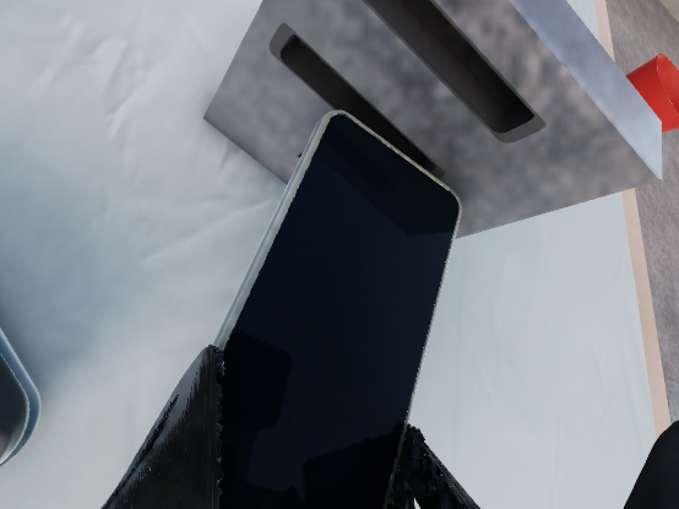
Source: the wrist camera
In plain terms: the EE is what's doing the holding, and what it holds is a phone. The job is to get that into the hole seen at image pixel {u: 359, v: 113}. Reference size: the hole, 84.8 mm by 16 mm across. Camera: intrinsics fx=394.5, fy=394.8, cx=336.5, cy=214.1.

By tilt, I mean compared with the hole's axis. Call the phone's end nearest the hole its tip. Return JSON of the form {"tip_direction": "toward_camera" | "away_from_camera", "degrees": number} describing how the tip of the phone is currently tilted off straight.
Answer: {"tip_direction": "toward_camera", "degrees": 7}
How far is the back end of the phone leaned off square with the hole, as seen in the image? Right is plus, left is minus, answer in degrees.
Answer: 6°
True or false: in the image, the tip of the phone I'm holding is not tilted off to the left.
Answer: False
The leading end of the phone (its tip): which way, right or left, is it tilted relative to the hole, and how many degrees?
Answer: Left, 6°
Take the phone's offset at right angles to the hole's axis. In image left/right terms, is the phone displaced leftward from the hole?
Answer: No
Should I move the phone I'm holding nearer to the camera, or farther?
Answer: I should move it nearer.
